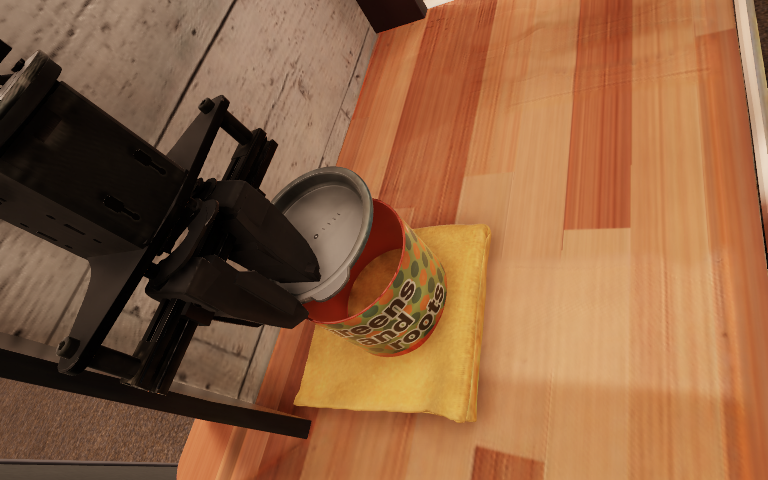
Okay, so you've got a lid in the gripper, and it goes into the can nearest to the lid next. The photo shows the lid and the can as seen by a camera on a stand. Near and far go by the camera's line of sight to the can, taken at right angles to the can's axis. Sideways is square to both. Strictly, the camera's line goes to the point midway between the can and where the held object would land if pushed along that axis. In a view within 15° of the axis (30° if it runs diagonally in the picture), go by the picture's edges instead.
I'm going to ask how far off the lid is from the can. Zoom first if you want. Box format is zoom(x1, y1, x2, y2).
zoom(210, 150, 440, 380)
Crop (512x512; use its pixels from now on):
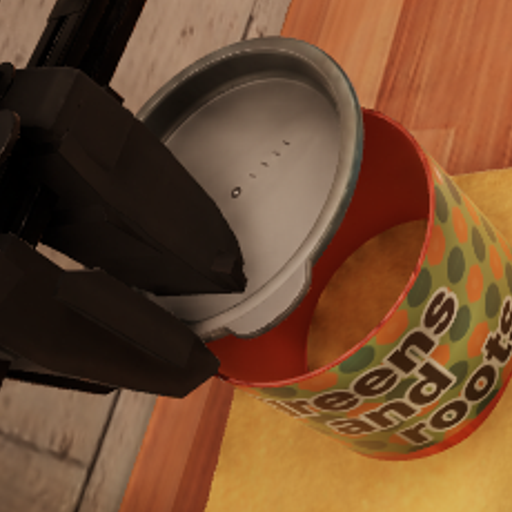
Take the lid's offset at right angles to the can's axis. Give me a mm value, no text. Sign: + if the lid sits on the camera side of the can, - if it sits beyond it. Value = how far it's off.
-6.5
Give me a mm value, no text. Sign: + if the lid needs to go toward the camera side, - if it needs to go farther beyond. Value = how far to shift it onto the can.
6.5
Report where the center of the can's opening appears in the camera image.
[294, 237]
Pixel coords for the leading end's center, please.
[232, 195]
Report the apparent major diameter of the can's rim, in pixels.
301 px
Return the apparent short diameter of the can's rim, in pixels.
215 px
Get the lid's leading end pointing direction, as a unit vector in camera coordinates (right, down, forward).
[0.49, 0.44, 0.75]
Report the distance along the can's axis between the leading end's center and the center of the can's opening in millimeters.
14.5 mm
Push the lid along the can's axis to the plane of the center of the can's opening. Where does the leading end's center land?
[273, 228]
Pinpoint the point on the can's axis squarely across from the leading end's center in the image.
[253, 204]
